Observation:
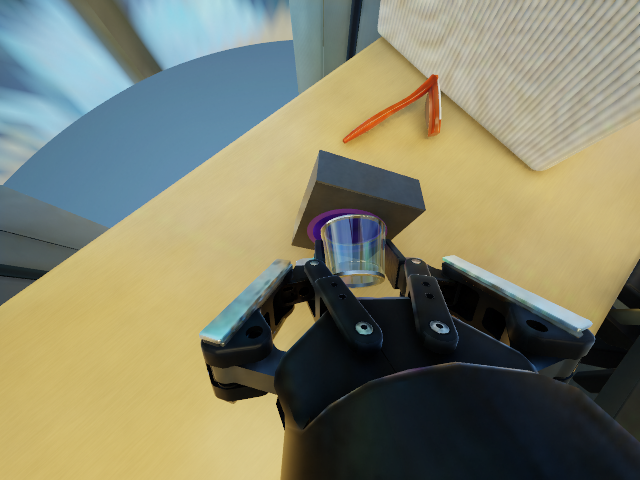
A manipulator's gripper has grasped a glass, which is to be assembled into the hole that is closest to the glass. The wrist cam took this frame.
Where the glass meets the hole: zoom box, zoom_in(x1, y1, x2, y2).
zoom_in(280, 160, 450, 330)
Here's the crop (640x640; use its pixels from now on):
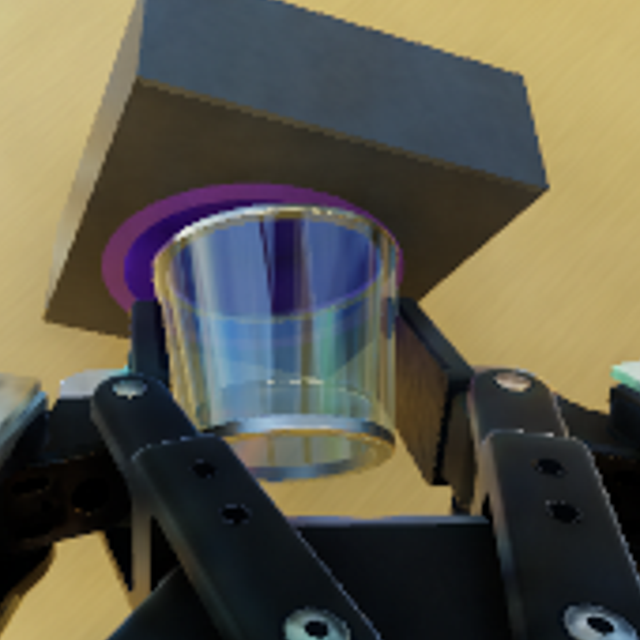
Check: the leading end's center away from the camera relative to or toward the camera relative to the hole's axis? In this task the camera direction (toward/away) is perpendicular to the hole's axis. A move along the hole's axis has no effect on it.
toward
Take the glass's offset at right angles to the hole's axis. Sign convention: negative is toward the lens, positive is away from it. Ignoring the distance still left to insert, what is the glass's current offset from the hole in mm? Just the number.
-9.0
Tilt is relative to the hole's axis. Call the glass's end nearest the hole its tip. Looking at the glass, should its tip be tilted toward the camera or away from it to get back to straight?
away
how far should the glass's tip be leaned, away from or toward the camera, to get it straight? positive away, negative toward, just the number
+6°
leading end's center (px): (272, 267)
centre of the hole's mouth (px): (249, 278)
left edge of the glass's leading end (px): (153, 274)
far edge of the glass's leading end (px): (270, 316)
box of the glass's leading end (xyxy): [152, 202, 396, 316]
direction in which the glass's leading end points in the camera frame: [0.00, -0.90, 0.43]
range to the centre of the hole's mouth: 17.9 cm
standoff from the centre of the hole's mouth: 3.0 mm
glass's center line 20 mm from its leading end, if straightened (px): (273, 353)
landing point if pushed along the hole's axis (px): (272, 254)
